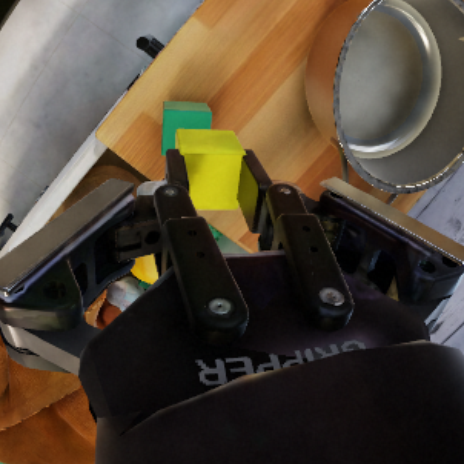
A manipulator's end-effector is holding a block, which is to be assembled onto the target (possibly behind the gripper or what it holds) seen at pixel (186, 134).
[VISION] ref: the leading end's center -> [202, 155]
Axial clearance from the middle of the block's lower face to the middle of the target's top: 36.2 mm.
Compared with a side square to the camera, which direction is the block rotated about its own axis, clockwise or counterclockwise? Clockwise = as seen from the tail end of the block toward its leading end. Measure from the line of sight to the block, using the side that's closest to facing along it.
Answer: Clockwise
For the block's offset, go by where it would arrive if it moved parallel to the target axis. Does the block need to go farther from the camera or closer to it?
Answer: Closer to the camera, by 2.6 mm.
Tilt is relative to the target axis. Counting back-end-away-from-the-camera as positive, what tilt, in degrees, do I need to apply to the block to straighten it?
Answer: -6 degrees
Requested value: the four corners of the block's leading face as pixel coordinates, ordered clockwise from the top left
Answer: [176, 127], [233, 129], [227, 181], [172, 180]
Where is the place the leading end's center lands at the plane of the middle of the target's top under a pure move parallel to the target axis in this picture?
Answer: [196, 135]
